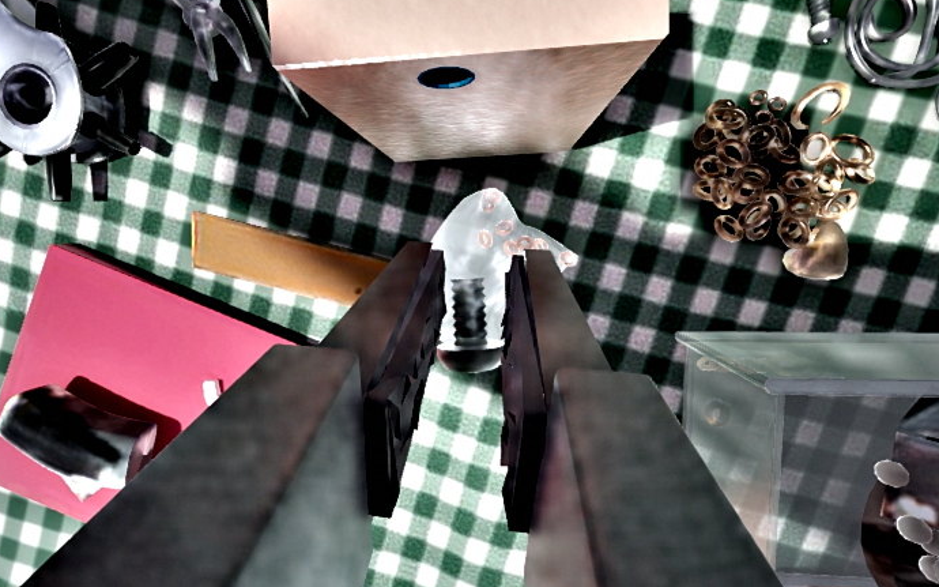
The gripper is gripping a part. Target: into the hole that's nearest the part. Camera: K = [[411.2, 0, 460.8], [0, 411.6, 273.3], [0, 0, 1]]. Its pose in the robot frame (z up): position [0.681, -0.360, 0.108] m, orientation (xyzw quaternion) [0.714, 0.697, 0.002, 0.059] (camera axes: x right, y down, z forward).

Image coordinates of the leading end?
[467, 278]
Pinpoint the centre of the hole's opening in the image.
[446, 78]
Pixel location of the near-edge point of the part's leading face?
[467, 278]
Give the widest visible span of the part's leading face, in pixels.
34 px
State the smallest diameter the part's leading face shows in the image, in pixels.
0 px
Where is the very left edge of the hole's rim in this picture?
[420, 79]
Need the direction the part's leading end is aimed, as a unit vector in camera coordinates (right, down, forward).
[-0.05, -1.00, 0.01]
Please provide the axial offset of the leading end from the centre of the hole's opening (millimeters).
32.5 mm
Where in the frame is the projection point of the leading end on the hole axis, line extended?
[455, 281]
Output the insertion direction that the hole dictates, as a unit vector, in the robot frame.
[-1.00, -0.02, 0.00]
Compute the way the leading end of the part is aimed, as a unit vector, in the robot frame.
[-1.00, -0.04, -0.09]
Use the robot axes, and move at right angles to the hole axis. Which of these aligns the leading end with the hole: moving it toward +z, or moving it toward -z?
+z
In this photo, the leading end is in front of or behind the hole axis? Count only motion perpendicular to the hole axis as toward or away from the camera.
Behind
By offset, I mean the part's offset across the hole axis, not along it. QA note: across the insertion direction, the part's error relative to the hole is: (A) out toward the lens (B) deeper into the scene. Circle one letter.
B
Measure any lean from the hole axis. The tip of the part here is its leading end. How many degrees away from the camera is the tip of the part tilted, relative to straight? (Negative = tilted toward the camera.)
5.4°
